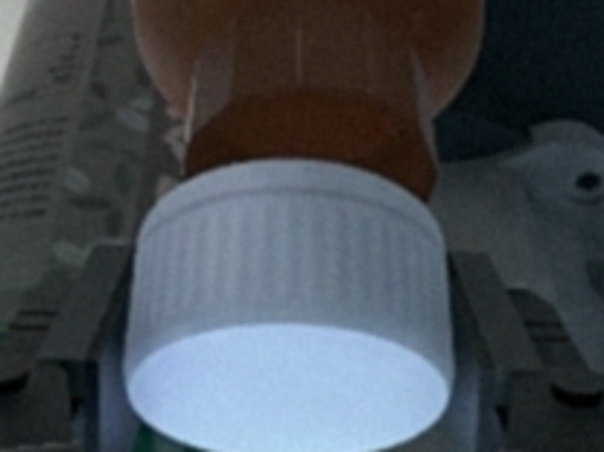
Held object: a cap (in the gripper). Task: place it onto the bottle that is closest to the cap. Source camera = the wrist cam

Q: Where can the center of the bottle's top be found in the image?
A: (308, 179)

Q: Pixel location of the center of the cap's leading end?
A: (291, 241)

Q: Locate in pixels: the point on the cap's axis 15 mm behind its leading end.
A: (289, 352)

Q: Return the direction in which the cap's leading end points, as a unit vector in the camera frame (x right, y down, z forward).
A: [0.01, -0.74, 0.67]

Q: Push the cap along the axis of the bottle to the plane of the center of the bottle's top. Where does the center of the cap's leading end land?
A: (291, 208)

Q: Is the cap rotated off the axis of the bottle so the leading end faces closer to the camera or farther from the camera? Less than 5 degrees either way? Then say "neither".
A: Closer

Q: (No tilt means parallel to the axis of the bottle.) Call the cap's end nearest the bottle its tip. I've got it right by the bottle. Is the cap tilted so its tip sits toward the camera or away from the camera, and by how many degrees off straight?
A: Tip toward the camera, 10°

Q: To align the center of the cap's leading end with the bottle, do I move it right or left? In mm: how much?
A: 2 mm right

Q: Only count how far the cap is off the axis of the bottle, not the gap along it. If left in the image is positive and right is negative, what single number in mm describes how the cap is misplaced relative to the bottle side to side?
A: +2 mm

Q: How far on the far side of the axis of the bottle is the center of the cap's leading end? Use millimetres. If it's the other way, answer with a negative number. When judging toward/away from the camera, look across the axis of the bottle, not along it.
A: +5
